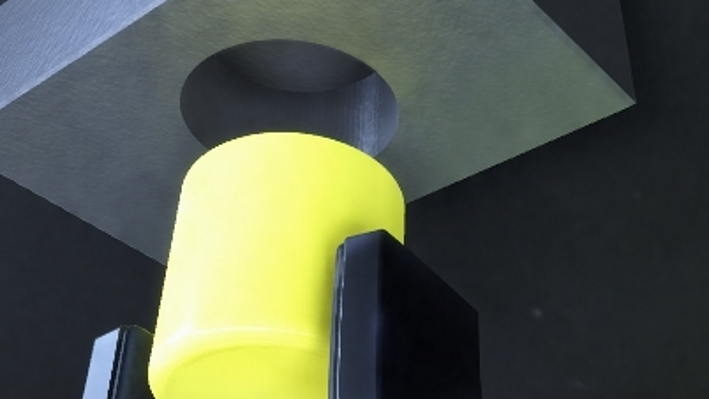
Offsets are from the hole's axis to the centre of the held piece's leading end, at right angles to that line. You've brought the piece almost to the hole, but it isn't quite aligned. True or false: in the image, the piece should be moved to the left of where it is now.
True

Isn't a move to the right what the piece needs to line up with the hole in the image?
No

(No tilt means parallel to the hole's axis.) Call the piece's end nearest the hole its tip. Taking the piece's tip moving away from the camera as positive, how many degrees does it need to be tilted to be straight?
-4°

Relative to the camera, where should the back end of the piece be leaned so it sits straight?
Away from the camera
